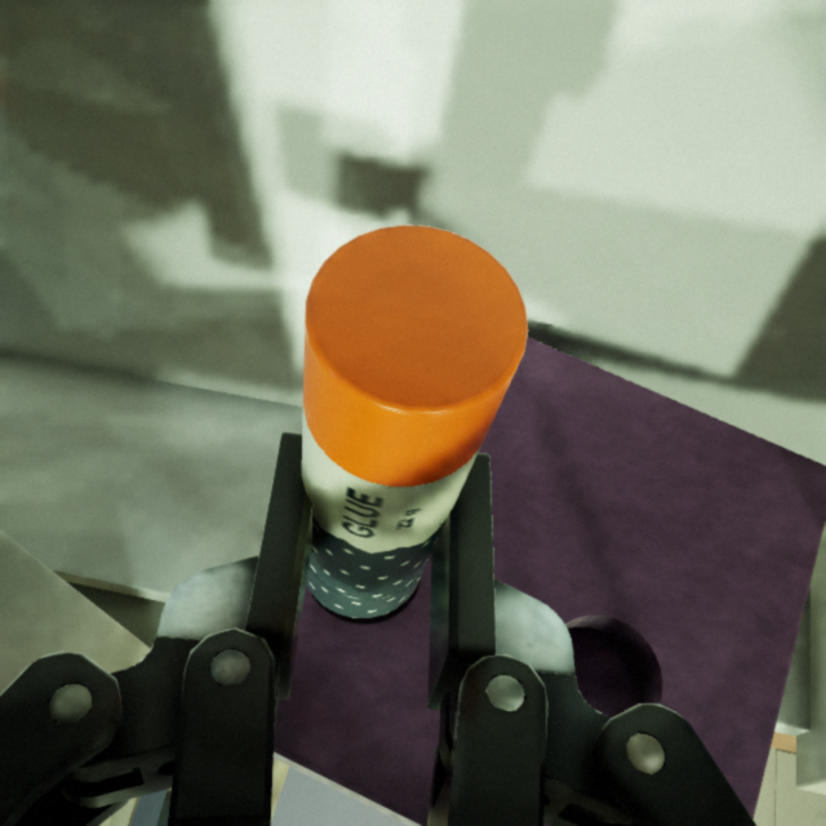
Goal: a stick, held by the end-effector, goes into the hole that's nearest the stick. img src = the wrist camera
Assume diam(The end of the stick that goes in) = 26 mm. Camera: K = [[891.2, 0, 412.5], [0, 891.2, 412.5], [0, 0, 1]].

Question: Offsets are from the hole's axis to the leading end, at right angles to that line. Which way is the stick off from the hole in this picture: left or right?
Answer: left

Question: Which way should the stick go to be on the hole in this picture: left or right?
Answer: right

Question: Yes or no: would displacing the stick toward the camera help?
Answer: No

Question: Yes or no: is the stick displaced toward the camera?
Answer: Yes

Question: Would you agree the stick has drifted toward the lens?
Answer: Yes
